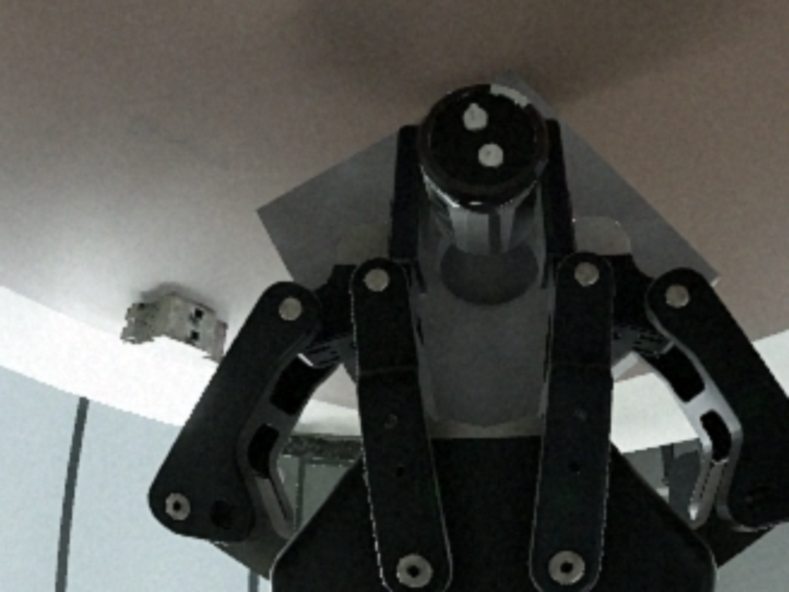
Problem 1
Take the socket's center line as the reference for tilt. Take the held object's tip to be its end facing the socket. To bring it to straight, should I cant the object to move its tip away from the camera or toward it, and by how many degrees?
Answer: Tip toward the camera, 11°
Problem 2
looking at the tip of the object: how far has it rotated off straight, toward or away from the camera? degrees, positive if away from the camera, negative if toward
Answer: +11°
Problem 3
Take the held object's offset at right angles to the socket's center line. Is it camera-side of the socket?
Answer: No.
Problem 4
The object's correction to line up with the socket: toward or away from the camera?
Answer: Toward
